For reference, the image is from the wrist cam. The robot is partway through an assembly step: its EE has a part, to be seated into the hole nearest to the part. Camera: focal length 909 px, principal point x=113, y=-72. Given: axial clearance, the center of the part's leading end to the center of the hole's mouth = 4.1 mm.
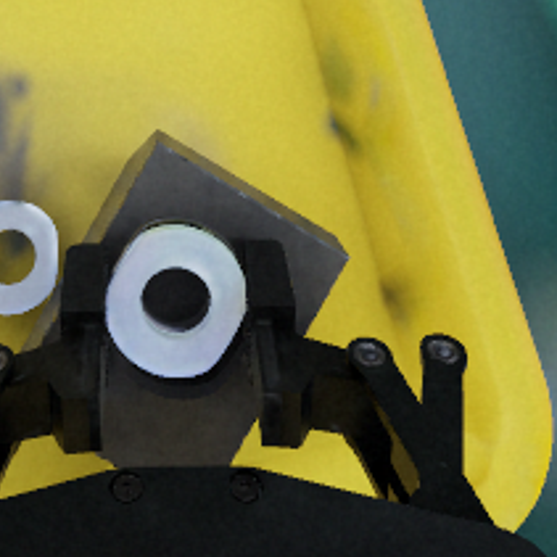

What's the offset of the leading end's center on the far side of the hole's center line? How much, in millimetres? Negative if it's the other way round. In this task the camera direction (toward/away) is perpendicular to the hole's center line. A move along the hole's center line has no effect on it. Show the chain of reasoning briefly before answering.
Leading end at x=174, y=285, hole at x=180, y=322
Gap along the axis ≈ 4.1 mm
Pushed straight in, it lands at x=174, y=279
Its miss has a component of 43.1 px to the near side
Scale that way ≈ 5.07 px/mm
Offset = 43.1 / 5.07 = 8.5 mm
Final answer: -8.5
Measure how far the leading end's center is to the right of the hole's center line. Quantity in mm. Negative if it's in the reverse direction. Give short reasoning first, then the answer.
Leading end at x=174, y=285, hole at x=180, y=322
Gap along the axis ≈ 4.1 mm
Pushed straight in, it lands at x=174, y=279
Its miss has a component of 4.4 px left
Scale that way ≈ 4.97 px/mm
Offset = 4.4 / 4.97 = 0.9 mm
Final answer: -0.9
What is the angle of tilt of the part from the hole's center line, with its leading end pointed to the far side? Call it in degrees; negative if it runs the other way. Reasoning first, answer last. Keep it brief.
Leading end at x=174, y=285
10 mm back along its center line: x=176, y=304
If it were straight, that would be at x=175, y=303
The difference has a component of 0.5 px to the far side
At about 5.49 px/mm, that's 0.5 / 5.49 = 0.1 mm
Its back end leans asin(0.1 / 10) = 1° that way, so its leading end points to the near side
Final answer: -1
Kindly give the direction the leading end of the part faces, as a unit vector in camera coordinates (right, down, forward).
[0.04, 0.05, 1.00]
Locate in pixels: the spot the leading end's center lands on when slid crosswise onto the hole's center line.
x=181, y=329
